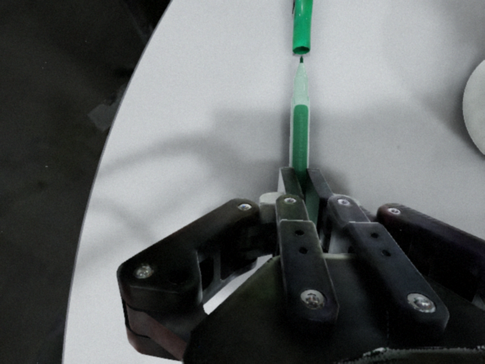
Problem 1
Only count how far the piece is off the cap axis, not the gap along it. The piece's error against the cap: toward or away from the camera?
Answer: Toward
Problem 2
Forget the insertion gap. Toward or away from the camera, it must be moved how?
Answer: Away from the camera
